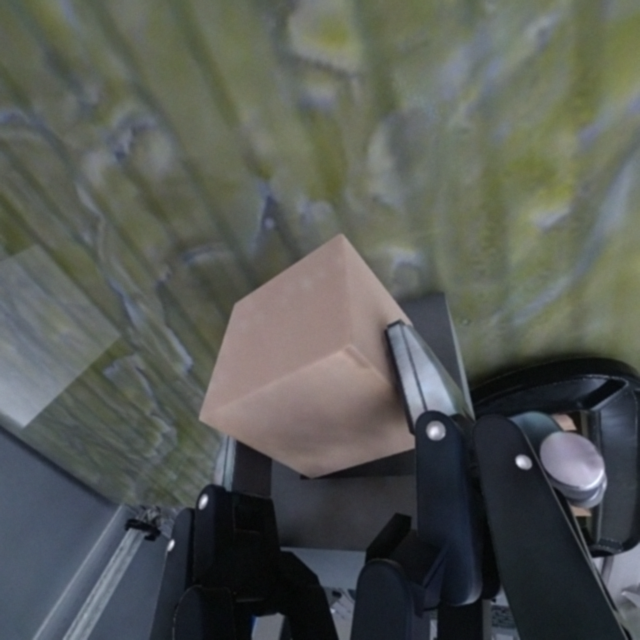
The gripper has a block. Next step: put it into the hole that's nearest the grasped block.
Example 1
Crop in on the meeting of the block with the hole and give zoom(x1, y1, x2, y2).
zoom(210, 280, 550, 620)
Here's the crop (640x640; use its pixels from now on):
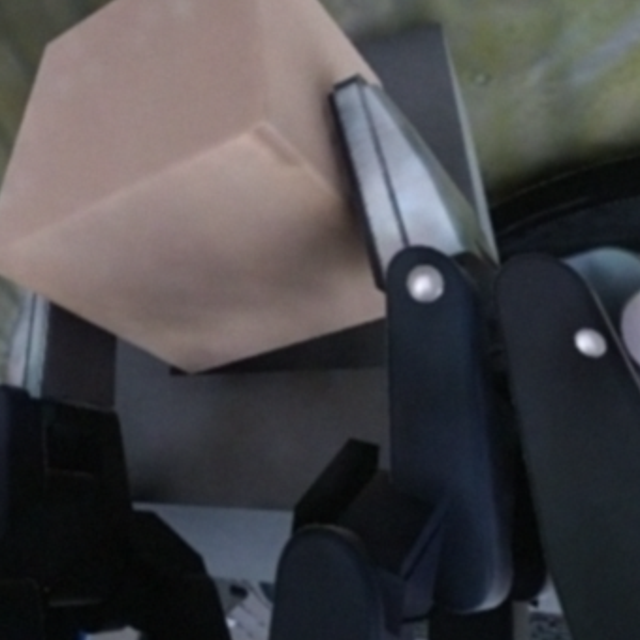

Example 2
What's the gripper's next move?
Tilt the block's rear end 14 degrees right and 4 degrees away from the camera, pivoting on its leading end. Turn it 6 degrees clockwise, as seen from its rear end. Shift the block 2.3 mm left and 2.4 mm away from the camera. Then push it straight in.

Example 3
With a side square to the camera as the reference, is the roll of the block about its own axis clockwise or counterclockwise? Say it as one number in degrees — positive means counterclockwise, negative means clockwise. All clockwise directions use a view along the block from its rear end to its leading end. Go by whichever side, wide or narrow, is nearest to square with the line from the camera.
-36

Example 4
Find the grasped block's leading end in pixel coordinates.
(291, 219)

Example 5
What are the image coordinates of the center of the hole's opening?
(300, 255)

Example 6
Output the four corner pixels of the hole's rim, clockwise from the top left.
(214, 186), (415, 150), (438, 365), (168, 376)

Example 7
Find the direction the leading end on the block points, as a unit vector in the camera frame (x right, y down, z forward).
[0.60, 0.59, 0.54]

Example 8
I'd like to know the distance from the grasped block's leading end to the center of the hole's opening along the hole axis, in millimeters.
14.9 mm

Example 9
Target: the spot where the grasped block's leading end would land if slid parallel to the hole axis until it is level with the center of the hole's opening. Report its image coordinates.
(312, 257)

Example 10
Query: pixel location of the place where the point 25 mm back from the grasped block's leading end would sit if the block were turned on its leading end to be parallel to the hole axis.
(252, 147)
